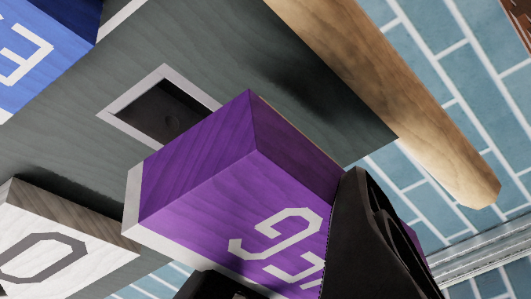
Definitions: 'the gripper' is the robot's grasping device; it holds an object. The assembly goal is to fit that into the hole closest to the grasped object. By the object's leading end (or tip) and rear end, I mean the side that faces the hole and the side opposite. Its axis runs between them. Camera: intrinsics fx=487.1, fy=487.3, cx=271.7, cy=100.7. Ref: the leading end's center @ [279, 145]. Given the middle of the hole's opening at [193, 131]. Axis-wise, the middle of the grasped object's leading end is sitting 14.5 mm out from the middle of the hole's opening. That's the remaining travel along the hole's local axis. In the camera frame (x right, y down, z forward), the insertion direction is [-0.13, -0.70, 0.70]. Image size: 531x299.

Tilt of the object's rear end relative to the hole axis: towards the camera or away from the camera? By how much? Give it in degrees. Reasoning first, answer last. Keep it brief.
If it were straight, the object would be seen about 51° from end-on
It's seen about 48° from end-on
Its rear end leans 51 - 48 = 3° towards the camera, so its leading end points away from the camera
Answer: towards, 3 degrees

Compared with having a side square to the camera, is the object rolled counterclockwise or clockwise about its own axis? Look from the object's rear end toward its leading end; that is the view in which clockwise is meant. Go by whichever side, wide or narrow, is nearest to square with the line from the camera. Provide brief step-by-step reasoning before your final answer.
Across its leading end, its midline runs from [257, 159] to [303, 130]
Square to the camera, that would run from [250, 150] to [308, 140]
So it's rolled about 30° counterclockwise
Answer: counterclockwise

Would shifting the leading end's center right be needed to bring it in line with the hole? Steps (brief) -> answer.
Leading end at [279, 145], hole at [193, 131]
Gap along the axis ≈ 14.5 mm
Pushed straight in, it lands at [272, 108]
Its miss has a component of 81.5 px right
Scale that way ≈ 3.32 px/mm
Offset = 81.5 / 3.32 = 24.5 mm
Answer: no

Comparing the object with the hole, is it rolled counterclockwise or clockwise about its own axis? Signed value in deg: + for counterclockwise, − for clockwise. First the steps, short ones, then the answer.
Across its leading end, its midline runs from [257, 159] to [303, 130]
Matched to the hole, that would run from [257, 159] to [302, 130]
So it's rolled about 1° clockwise
Answer: -1

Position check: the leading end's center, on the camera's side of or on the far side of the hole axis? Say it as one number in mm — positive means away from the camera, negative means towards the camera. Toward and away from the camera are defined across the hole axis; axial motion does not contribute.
-6.8

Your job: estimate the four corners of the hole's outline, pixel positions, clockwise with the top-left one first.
[115, 115], [165, 78], [261, 146], [215, 174]

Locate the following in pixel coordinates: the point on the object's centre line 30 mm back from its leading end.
[297, 240]

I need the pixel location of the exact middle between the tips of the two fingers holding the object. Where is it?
[298, 227]

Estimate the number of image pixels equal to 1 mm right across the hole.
3.3

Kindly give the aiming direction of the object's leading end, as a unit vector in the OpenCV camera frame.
[-0.13, -0.67, 0.73]

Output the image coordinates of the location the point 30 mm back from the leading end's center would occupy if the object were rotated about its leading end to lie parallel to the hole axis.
[297, 242]
